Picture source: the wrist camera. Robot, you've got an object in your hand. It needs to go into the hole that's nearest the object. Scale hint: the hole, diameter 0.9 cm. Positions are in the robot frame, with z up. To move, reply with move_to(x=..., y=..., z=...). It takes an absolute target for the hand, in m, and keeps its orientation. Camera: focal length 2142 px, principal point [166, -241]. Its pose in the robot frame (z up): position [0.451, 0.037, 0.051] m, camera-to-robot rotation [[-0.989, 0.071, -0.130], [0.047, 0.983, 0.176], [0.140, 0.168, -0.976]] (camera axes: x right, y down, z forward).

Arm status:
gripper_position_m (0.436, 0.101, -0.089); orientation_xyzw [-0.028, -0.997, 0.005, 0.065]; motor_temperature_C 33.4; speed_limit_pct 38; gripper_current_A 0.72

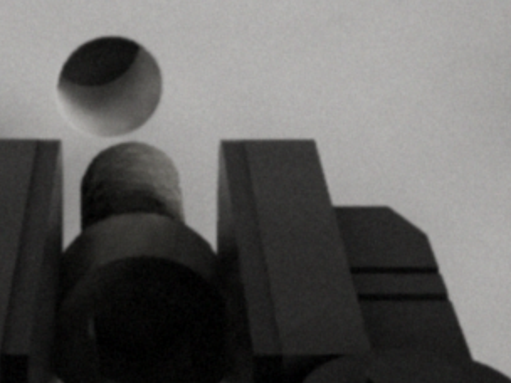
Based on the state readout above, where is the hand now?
(0.436, 0.101, -0.089)
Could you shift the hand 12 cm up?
move_to(x=0.436, y=0.101, z=0.031)
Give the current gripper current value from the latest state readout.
0.72 A
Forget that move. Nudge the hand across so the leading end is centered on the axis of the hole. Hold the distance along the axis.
move_to(x=0.436, y=0.096, z=-0.089)
